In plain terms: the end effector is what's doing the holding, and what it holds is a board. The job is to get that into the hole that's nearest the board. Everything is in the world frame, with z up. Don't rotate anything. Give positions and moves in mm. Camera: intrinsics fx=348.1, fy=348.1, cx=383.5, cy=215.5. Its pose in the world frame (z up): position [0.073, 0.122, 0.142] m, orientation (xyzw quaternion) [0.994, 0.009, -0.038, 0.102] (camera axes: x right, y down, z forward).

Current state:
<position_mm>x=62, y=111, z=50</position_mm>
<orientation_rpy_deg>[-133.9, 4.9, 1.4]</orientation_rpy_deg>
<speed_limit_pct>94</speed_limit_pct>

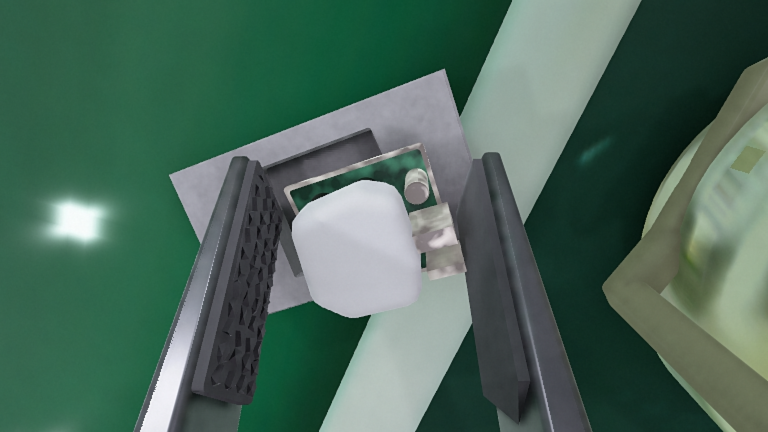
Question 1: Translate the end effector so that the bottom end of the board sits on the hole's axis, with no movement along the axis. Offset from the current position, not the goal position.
x=-16, y=2, z=0
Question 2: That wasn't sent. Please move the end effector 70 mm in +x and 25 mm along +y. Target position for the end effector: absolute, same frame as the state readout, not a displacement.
x=132, y=136, z=50
